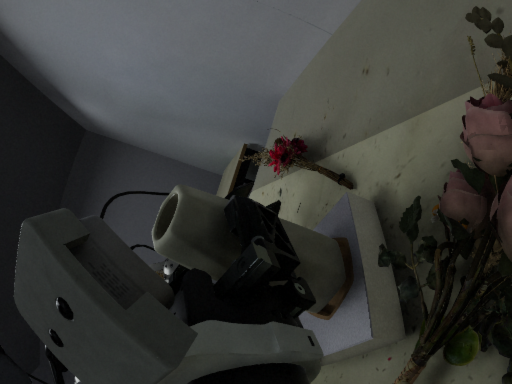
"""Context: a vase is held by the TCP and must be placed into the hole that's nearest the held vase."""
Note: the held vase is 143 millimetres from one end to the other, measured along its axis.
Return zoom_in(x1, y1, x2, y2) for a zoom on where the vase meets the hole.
zoom_in(80, 94, 370, 384)
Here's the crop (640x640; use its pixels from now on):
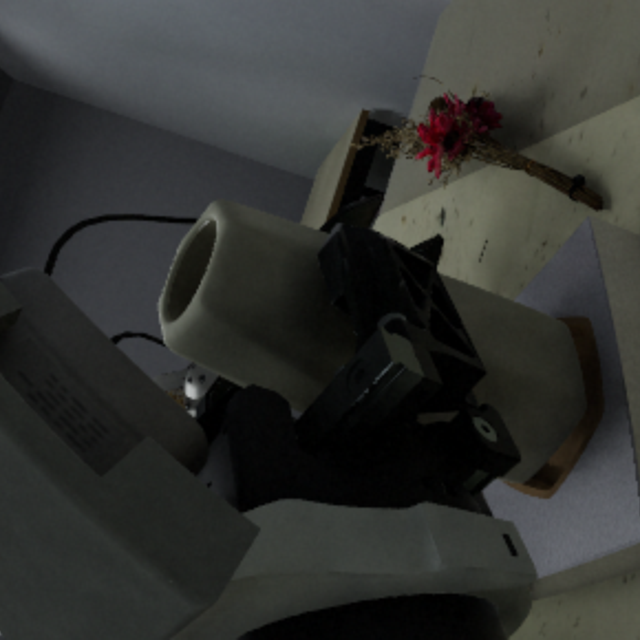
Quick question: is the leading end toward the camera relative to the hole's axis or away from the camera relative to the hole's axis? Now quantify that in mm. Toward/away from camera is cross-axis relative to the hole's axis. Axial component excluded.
away, 1 mm
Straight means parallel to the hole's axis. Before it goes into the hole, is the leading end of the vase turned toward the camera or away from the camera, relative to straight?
away
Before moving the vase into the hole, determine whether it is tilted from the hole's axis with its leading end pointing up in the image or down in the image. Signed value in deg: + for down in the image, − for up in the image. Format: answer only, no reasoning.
4
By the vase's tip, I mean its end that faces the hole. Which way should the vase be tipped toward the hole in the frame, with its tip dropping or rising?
rising
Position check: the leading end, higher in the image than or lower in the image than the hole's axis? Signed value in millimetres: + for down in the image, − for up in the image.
0
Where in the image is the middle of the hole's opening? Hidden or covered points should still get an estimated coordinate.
(543, 404)
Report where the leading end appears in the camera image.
(512, 397)
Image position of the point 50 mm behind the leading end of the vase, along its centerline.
(428, 366)
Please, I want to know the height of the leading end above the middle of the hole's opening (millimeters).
15 mm
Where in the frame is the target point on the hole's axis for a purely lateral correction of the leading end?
(513, 398)
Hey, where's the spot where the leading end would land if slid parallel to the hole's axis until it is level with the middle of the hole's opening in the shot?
(542, 403)
